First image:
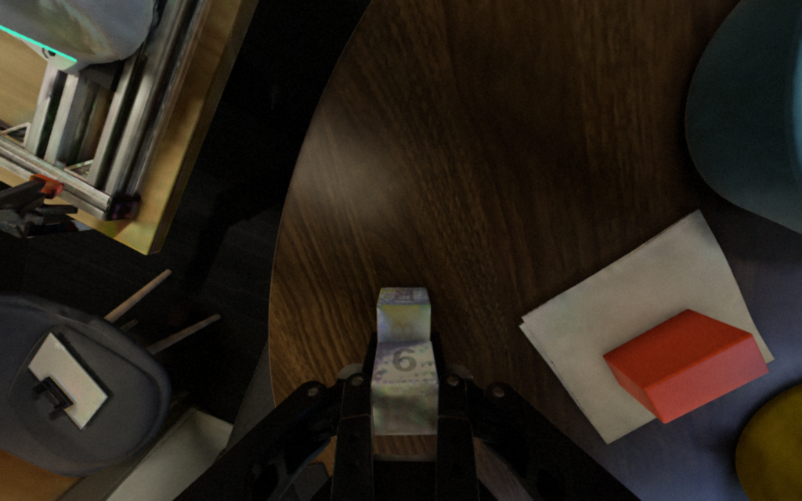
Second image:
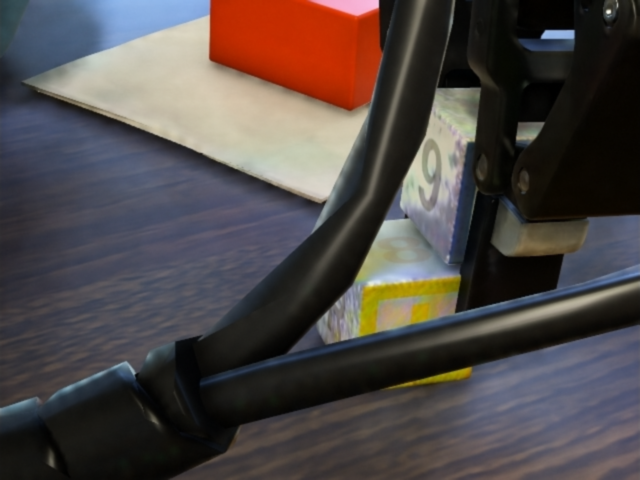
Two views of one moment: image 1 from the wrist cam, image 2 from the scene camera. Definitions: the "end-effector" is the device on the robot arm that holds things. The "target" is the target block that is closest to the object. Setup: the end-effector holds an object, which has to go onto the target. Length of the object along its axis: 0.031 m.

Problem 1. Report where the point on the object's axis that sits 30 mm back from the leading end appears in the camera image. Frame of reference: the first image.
(405, 409)
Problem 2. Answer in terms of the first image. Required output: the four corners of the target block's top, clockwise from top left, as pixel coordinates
(376, 305), (431, 305), (430, 354), (377, 354)
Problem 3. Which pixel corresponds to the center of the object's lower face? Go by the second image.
(479, 233)
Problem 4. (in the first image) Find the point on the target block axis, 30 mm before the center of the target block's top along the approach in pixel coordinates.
(404, 365)
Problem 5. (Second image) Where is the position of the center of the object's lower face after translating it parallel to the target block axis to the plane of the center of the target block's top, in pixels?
(479, 239)
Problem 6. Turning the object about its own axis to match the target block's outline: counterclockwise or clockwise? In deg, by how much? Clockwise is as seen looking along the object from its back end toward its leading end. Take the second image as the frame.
clockwise, 1°
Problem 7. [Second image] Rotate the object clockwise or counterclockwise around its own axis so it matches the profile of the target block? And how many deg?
clockwise, 1°
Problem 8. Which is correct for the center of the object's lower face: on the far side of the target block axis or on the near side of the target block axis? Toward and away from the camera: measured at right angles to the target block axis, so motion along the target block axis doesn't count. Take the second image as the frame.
far side
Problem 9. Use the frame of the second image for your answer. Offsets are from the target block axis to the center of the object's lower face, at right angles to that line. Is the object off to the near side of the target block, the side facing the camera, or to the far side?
far
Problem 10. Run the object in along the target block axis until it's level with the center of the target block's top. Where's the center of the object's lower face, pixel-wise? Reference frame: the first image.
(404, 361)
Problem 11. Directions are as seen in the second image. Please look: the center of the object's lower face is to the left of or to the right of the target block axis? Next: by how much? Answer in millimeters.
right, 17 mm
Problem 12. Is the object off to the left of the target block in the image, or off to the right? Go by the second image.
It's off to the right.
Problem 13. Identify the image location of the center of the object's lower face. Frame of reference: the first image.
(404, 363)
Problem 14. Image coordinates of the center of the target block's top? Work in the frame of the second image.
(402, 248)
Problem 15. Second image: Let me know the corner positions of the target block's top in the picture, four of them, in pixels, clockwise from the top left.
(321, 224), (438, 213), (486, 272), (362, 286)
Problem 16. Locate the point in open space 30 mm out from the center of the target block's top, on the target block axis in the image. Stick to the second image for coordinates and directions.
(412, 128)
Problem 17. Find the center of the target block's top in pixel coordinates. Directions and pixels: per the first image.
(403, 330)
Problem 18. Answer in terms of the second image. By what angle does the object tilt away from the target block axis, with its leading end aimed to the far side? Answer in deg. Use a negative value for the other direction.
-1
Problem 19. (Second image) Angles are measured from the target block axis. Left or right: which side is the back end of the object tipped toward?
Right
